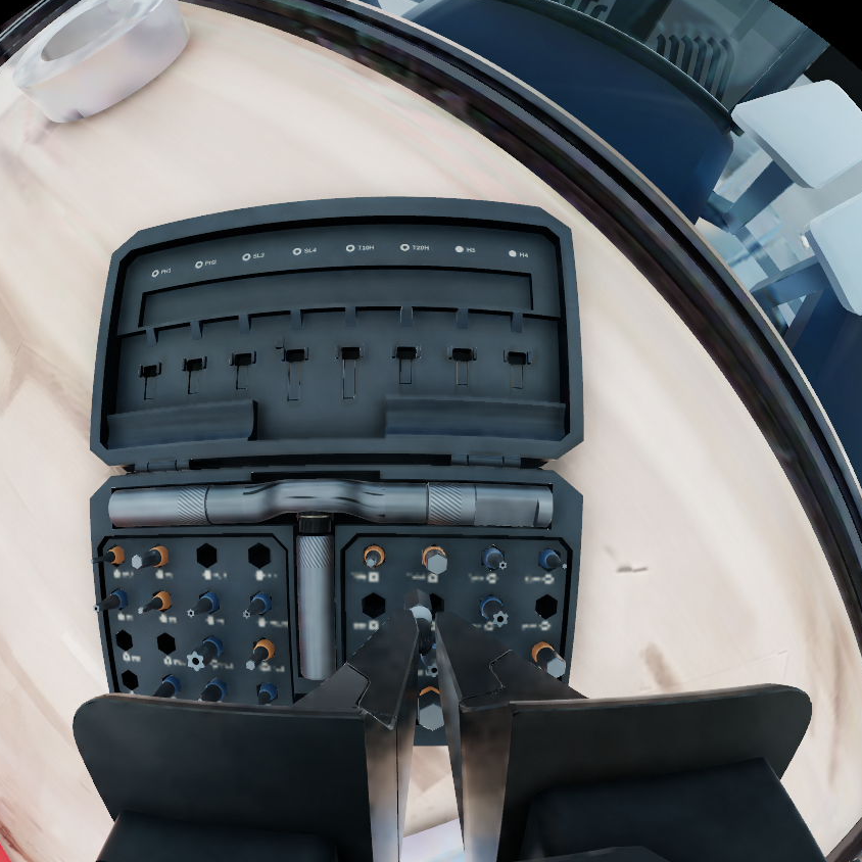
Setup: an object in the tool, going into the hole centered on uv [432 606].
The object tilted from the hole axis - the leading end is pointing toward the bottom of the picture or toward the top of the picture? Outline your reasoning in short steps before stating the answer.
Leading end at (416, 600)
20 mm back along its center line: (421, 638)
If it were straight, that would be at (418, 620)
The difference has a component of 18.4 px toward the bottom of the picture
At about 4.48 px/mm, that's 18.4 / 4.48 = 4.1 mm
Its back end leans asin(4.1 / 20) = 12° that way, so its leading end points toward the top of the picture
Answer: up
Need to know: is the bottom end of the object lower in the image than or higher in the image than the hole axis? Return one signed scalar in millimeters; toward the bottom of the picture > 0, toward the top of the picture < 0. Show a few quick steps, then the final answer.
Leading end at (416, 600), hole at (432, 606)
Gap along the axis ≈ 22.0 mm
Pushed straight in, it lands at (414, 585)
Its miss has a component of 21.3 px toward the top of the picture
Scale that way ≈ 3.24 px/mm
Offset = 21.3 / 3.24 = 6.6 mm
Answer: -6.6
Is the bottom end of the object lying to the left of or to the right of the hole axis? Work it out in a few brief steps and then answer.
Leading end at (416, 600), hole at (432, 606)
Gap along the axis ≈ 22.0 mm
Pushed straight in, it lands at (414, 585)
Its miss has a component of 18.5 px to the left
Scale that way ≈ 3.31 px/mm
Offset = 18.5 / 3.31 = 5.6 mm
Answer: left
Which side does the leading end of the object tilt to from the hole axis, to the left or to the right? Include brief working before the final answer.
Leading end at (416, 600)
20 mm back along its center line: (421, 638)
If it were straight, that would be at (418, 620)
The difference has a component of 3.4 px to the right
At about 4.66 px/mm, that's 3.4 / 4.66 = 0.7 mm
Its back end leans asin(0.7 / 20) = 2° that way, so its leading end points to the left
Answer: left
